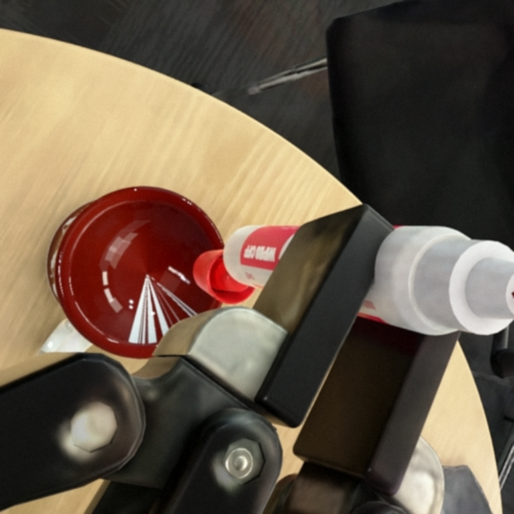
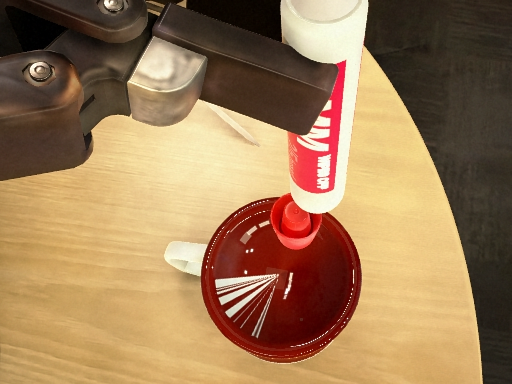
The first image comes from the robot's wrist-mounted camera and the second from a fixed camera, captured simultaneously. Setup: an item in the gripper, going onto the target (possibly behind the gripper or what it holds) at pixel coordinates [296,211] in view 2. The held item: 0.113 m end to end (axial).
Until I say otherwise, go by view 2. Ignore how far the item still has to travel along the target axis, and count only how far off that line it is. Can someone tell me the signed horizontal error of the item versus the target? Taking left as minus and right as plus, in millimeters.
+6.6 mm

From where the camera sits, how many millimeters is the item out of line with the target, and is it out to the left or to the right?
6.6 mm, to the right

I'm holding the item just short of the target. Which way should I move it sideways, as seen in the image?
Left.

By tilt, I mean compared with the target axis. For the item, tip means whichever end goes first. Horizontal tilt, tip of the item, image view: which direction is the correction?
Left

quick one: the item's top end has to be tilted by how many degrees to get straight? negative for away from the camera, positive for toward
+4°

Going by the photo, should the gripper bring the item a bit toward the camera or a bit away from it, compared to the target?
A bit toward the camera, 4.7 mm.

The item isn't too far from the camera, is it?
Yes, it is.

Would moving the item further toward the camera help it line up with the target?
Yes
